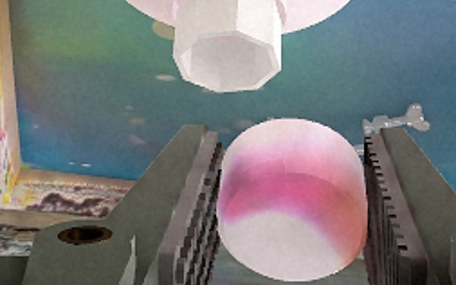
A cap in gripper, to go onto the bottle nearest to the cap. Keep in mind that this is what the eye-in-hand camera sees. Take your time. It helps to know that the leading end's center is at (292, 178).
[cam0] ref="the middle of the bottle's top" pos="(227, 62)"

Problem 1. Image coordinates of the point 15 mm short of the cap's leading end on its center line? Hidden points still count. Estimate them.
(292, 226)
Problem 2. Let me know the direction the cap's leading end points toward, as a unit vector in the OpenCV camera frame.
[0.03, -0.44, 0.90]
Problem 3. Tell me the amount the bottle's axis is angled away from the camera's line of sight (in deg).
55°
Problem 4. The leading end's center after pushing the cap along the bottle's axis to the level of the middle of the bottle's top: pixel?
(293, 64)
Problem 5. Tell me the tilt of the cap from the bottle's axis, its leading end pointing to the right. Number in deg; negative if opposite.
1
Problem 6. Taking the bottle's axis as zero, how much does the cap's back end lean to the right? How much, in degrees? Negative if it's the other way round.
-1
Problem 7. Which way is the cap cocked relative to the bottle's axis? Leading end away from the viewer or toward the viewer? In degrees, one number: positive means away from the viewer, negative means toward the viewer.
27
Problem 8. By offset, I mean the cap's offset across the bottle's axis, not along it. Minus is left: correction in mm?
-13.7 mm
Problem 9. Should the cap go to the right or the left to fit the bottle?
It should go to the left.
